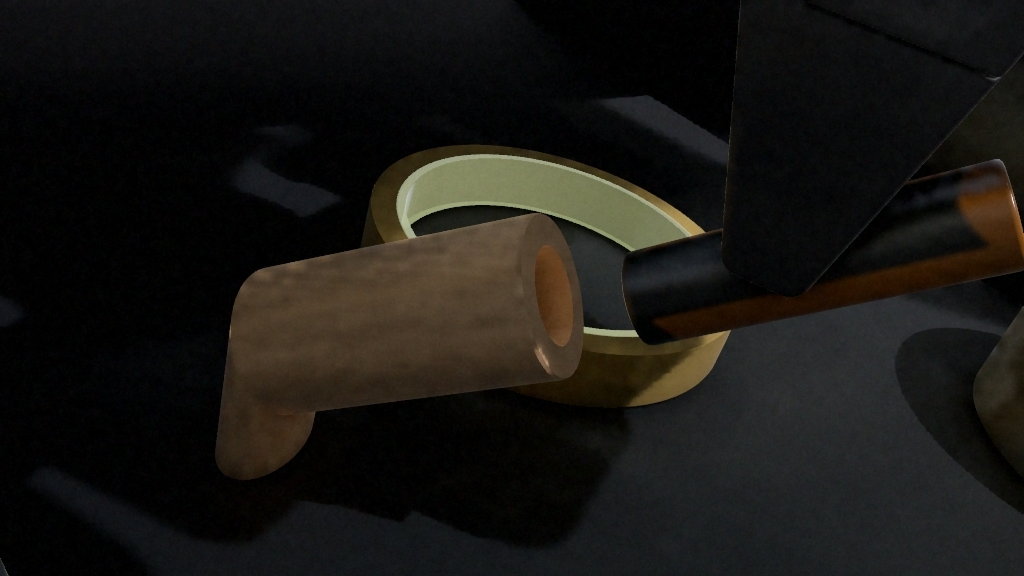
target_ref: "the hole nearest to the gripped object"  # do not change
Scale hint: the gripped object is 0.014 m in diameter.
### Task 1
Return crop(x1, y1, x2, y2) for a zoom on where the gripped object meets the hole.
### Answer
crop(410, 16, 970, 576)
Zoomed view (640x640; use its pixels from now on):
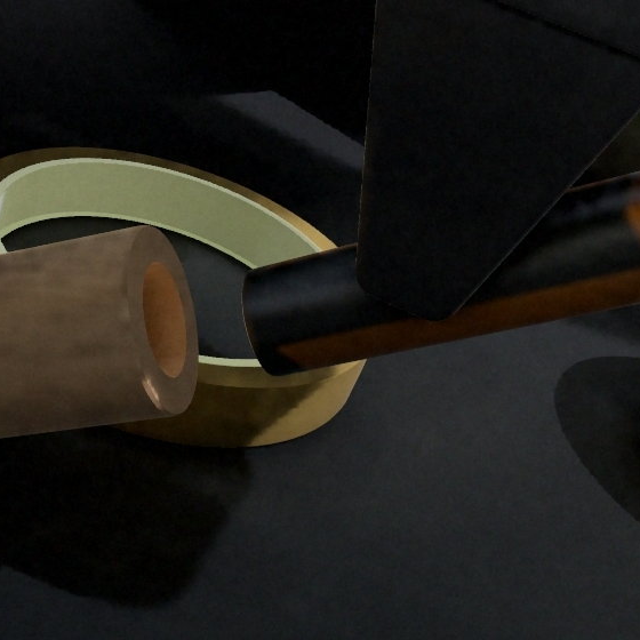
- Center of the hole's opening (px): (165, 319)
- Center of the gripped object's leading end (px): (253, 325)
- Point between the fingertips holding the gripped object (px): (391, 278)
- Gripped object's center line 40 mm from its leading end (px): (588, 249)
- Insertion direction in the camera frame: [-0.91, 0.16, 0.38]

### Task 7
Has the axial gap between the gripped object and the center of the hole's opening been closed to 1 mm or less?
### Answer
No
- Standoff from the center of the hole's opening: 10.4 mm
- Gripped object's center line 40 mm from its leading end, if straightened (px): (592, 271)
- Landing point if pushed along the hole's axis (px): (177, 337)
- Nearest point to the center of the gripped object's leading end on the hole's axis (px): (242, 306)

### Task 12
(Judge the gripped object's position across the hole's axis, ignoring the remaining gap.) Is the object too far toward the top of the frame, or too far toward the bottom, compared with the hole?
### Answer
Too far toward the bottom

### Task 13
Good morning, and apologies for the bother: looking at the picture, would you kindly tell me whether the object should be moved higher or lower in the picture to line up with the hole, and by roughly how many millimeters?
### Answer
Higher, by 2.5 mm

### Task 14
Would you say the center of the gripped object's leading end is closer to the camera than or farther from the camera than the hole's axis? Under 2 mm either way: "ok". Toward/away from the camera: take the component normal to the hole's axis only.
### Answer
Farther

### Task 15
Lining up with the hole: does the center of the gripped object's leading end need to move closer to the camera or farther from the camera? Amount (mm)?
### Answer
Closer, 3.4 mm

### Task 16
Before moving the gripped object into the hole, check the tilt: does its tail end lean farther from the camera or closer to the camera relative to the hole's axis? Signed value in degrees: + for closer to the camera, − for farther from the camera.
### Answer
+4

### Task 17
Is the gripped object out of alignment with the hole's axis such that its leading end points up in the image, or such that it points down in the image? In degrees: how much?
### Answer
Down, 4 deg

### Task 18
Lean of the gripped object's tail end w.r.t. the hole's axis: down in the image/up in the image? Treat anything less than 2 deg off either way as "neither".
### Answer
Up
